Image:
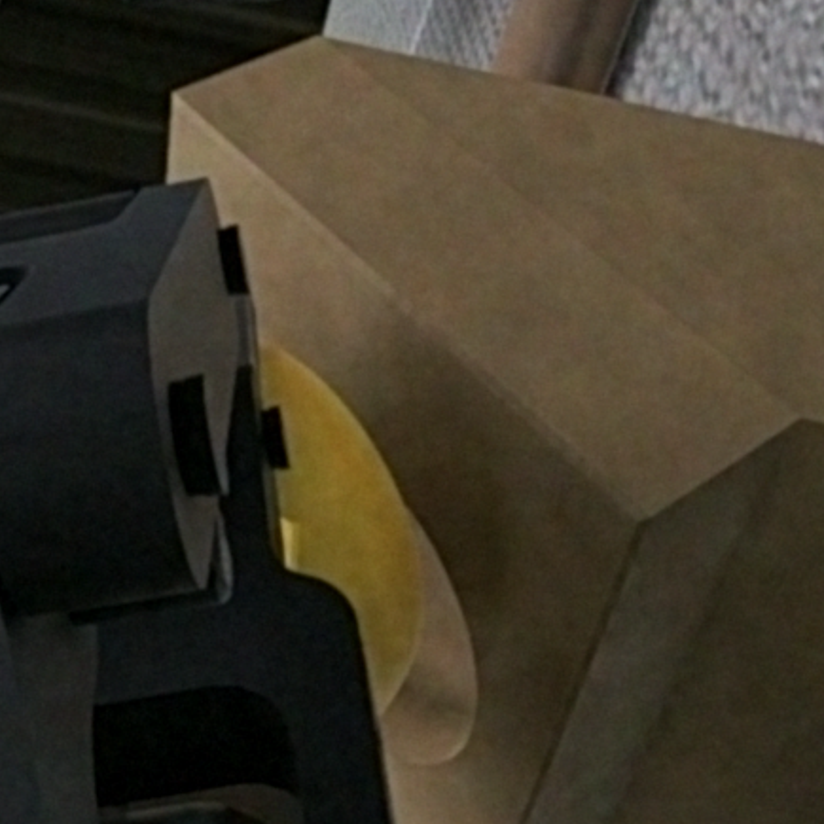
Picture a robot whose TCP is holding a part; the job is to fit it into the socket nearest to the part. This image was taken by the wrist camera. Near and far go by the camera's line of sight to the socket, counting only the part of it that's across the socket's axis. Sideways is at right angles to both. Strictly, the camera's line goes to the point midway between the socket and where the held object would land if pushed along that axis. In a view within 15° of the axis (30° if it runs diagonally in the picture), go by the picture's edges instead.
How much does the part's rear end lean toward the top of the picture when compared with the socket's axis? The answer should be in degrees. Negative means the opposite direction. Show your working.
Leading end at [315, 493]
10 mm back along its center line: [240, 536]
If it were straight, that would be at [240, 535]
The difference has a component of 0.5 px toward the bottom of the picture
At about 9.78 px/mm, that's 0.5 / 9.78 = 0.1 mm
Its rear end leans asin(0.1 / 10) = 1° that way, so its leading end points toward the top of the picture
Answer: -1
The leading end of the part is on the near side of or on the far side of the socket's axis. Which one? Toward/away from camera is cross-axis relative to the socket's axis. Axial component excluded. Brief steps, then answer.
Leading end at [315, 493], socket at [334, 582]
Gap along the axis ≈ 8.3 mm
Pushed straight in, it lands at [374, 459]
Its miss has a component of 95.9 px to the near side
Scale that way ≈ 4.22 px/mm
Offset = 95.9 / 4.22 = 22.7 mm
Answer: near side
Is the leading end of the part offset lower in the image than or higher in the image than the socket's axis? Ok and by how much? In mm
9.7 mm higher
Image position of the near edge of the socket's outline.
[425, 534]
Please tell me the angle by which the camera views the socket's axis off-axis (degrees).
63
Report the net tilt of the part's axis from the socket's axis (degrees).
1
